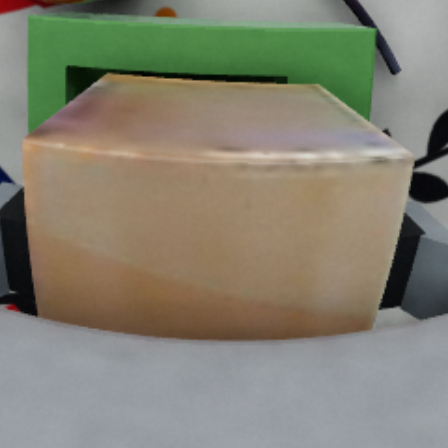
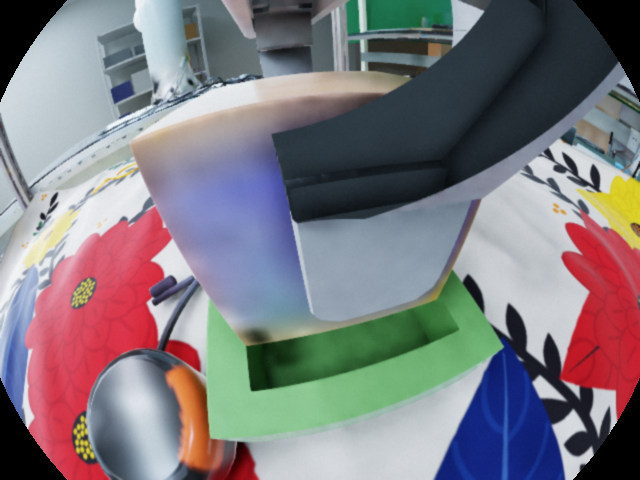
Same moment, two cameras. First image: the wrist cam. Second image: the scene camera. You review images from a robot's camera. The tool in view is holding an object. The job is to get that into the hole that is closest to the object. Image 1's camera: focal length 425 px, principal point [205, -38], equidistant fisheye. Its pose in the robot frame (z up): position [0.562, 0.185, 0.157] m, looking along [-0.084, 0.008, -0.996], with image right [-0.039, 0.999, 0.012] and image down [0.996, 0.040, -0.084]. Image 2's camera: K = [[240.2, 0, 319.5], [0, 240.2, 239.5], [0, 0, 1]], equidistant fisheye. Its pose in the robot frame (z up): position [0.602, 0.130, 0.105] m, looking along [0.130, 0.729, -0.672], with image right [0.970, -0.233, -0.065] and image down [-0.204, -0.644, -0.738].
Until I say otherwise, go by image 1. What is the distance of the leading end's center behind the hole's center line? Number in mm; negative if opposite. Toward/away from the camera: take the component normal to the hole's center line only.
-1.1
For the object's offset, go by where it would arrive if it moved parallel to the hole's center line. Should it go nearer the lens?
No
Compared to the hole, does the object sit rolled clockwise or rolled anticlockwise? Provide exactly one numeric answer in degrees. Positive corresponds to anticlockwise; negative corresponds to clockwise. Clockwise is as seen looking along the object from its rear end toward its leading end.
-1.1
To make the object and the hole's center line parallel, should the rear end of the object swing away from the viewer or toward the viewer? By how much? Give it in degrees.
0.3° toward
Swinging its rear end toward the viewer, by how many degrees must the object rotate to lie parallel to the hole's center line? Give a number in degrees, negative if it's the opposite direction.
0.3
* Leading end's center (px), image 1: [207, 179]
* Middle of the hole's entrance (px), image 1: [172, 176]
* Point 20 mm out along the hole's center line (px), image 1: [167, 208]
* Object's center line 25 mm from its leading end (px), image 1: [208, 223]
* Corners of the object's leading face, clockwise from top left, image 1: [106, 72], [320, 84], [296, 261], [105, 252]
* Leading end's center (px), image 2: [324, 254]
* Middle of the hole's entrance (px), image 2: [334, 280]
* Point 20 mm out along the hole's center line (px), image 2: [332, 236]
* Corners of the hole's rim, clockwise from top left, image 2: [242, 239], [381, 211], [459, 329], [250, 391]
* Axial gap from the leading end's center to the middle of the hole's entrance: 3.1 mm
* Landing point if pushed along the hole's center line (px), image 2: [324, 260]
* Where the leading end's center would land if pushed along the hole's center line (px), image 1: [207, 175]
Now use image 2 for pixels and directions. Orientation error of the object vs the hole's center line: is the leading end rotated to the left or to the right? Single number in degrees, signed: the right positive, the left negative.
-0.4
